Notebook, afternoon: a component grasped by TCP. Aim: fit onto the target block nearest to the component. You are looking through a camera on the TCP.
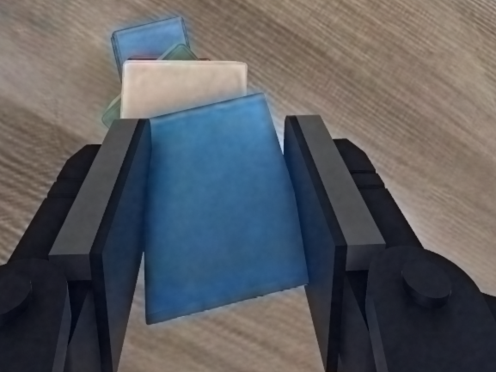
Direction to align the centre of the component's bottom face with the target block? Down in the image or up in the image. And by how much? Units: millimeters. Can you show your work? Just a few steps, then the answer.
Leading end at x=216, y=165, target block at x=185, y=122
Gap along the axis ≈ 4.1 mm
Pushed straight on, it lands at x=213, y=160
Its miss has a component of 39.2 px down in the image
Scale that way ≈ 4.21 px/mm
Offset = 39.2 / 4.21 = 9.3 mm
=> up, 9.3 mm

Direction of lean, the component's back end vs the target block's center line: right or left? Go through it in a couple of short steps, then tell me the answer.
Leading end at x=216, y=165
20 mm back along its center line: x=216, y=197
If it were straight, that would be at x=233, y=195
The difference has a component of 16.7 px left
At about 5.28 px/mm, that's 16.7 / 5.28 = 3.2 mm
Its back end leans asin(3.2 / 20) = 9° that way, so its leading end points right
=> left

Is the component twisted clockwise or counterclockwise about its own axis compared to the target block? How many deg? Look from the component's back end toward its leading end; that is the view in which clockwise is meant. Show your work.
Across its leading end, its midline runs from x=153, y=179 to x=277, y=150
Matched to the target block, that would run from x=152, y=164 to x=279, y=165
So it's rolled about 14° counterclockwise
=> counterclockwise, 14°

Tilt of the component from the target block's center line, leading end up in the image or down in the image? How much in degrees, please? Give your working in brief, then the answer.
Leading end at x=216, y=165
20 mm back along its center line: x=216, y=197
If it were straight, that would be at x=233, y=195
The difference has a component of 0.8 px down in the image
At about 5.52 px/mm, that's 0.8 / 5.52 = 0.1 mm
Its back end leans asin(0.1 / 20) = 0° that way
=> 0°

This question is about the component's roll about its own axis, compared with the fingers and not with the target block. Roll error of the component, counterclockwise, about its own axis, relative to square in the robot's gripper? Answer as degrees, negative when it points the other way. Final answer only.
12
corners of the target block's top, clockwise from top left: x=121, y=61, x=248, y=62, x=246, y=181, x=116, y=187
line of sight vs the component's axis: 16°
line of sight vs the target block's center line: 12°
